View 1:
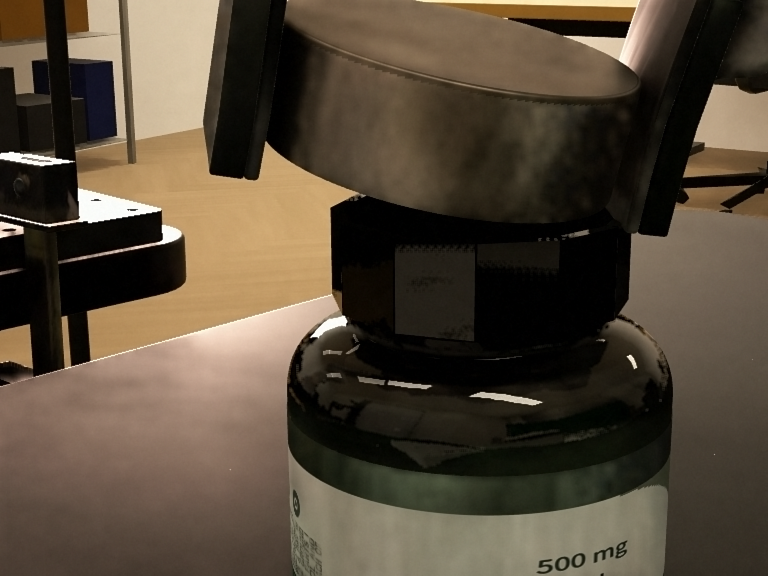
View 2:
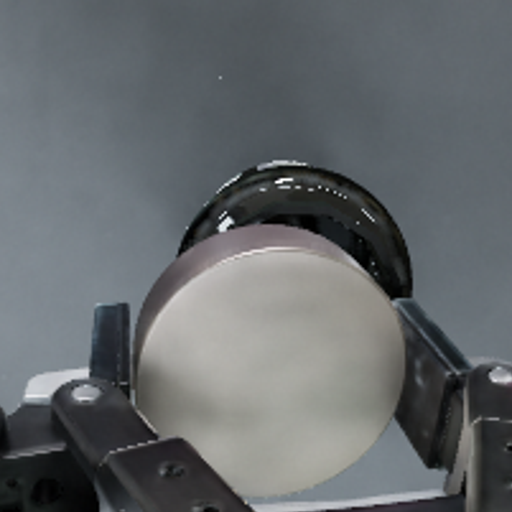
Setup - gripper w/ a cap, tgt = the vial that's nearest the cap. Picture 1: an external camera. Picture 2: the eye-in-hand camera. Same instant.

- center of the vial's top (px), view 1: (479, 208)
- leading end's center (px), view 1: (436, 156)
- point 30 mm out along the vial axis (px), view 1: (482, 18)
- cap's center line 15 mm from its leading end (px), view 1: (456, 60)
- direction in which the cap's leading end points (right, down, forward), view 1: [-0.19, 0.90, 0.38]
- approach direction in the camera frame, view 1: [0.01, 0.96, 0.27]
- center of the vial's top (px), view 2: (299, 309)
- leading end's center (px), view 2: (260, 346)
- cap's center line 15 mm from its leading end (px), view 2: (272, 376)
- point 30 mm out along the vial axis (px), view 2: (307, 341)
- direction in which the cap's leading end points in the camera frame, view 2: [-0.01, -0.21, 0.98]
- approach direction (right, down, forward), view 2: [0.17, -0.05, 0.98]
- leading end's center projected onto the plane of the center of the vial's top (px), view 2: (259, 335)
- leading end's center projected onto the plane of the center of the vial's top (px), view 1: (435, 219)
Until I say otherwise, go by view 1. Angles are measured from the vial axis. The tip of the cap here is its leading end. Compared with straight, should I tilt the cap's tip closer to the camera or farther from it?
Closer to the camera.
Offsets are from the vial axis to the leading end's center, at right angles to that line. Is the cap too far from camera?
No
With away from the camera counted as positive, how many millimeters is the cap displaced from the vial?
-8 mm
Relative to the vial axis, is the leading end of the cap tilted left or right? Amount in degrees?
left, 12°
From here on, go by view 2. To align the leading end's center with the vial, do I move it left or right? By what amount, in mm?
right, 9 mm
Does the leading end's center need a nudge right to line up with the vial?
yes
